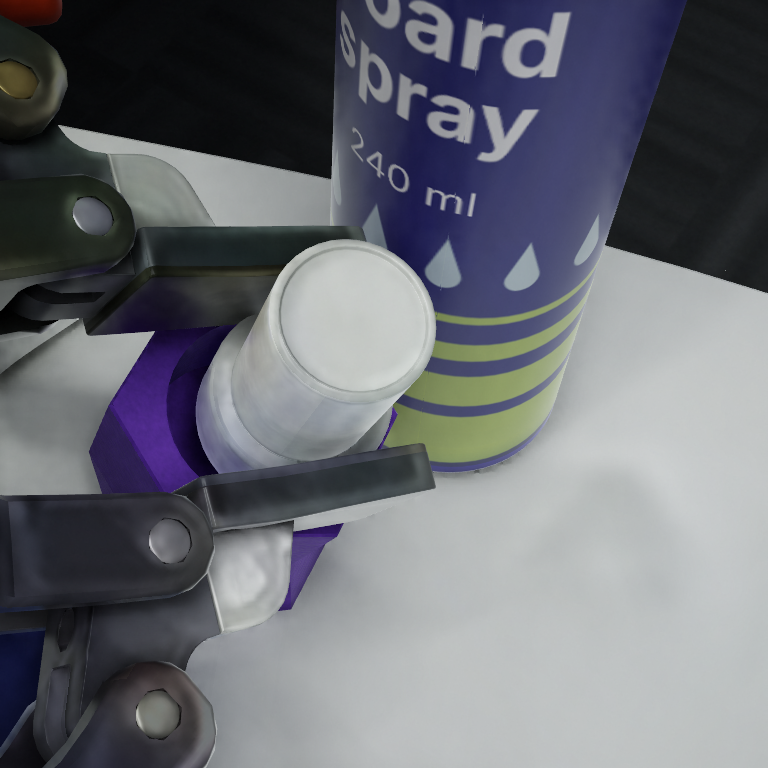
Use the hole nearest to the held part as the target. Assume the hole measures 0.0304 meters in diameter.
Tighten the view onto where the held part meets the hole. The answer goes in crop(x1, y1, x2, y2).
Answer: crop(160, 220, 520, 580)
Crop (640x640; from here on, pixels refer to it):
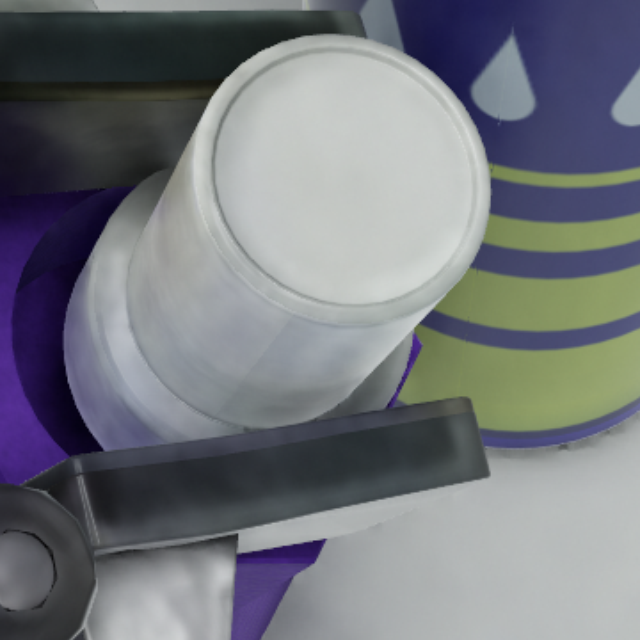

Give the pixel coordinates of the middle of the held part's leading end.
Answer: [223, 348]

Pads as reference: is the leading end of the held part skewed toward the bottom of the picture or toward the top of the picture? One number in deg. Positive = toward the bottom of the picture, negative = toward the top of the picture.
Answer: 1

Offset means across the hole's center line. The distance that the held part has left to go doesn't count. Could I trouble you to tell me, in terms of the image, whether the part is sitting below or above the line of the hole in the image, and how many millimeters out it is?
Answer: Below, 2 mm

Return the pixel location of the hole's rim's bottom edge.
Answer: [172, 501]

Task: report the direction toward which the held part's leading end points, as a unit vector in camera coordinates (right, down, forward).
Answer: [-0.26, 0.28, 0.92]

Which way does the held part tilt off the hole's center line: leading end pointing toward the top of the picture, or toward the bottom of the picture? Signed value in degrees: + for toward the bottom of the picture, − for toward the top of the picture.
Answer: -2

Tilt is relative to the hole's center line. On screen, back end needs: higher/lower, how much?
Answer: Higher, 2°

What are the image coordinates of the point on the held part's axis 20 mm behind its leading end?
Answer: [268, 286]

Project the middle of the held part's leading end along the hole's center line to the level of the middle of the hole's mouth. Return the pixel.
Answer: [215, 356]

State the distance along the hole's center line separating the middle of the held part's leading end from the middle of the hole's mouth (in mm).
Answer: 3

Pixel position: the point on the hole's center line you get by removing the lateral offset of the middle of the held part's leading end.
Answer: [185, 328]

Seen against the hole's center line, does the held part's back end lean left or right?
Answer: left

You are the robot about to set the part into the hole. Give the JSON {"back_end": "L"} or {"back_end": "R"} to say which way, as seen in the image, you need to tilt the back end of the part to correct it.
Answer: {"back_end": "R"}

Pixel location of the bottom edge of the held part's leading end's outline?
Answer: [217, 507]

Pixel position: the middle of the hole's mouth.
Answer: [178, 336]
